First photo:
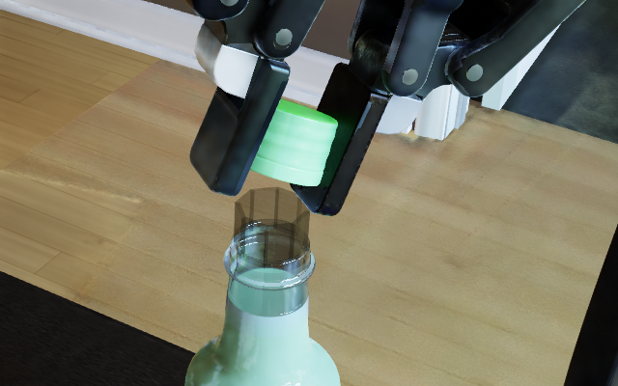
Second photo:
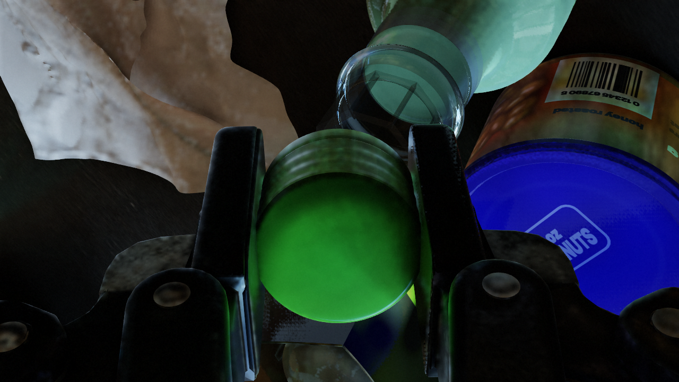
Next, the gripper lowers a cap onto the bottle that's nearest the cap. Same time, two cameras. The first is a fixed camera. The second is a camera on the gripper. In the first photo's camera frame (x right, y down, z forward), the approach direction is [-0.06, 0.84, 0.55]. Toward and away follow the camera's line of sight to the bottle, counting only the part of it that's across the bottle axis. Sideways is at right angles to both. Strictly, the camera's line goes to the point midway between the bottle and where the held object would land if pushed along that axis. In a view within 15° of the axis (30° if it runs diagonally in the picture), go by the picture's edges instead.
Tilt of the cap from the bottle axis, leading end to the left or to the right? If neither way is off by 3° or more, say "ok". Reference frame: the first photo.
left
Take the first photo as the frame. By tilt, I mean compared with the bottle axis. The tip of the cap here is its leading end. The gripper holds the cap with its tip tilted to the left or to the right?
The tip is tilted to the left.
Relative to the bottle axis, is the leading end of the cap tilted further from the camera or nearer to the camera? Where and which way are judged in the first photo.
nearer
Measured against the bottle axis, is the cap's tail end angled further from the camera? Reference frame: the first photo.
yes
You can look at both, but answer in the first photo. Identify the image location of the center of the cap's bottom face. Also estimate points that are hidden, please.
(273, 170)
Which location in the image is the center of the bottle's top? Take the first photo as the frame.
(272, 206)
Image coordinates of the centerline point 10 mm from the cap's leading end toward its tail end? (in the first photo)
(284, 134)
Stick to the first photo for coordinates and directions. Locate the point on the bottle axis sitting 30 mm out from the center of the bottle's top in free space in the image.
(277, 110)
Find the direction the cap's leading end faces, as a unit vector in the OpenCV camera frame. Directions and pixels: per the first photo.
[-0.30, 0.94, 0.16]
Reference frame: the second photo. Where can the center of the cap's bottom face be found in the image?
(338, 200)
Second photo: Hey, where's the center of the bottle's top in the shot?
(365, 159)
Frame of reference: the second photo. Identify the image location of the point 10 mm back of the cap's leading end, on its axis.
(338, 228)
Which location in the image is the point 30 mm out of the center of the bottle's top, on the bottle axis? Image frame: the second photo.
(294, 274)
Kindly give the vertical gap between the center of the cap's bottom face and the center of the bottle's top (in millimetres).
11.9
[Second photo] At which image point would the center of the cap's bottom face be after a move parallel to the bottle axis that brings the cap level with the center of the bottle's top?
(363, 159)
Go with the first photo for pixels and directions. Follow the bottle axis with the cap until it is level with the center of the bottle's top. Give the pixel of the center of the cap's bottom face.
(271, 207)
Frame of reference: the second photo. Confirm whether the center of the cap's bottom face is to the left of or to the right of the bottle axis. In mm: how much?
0.3 mm left
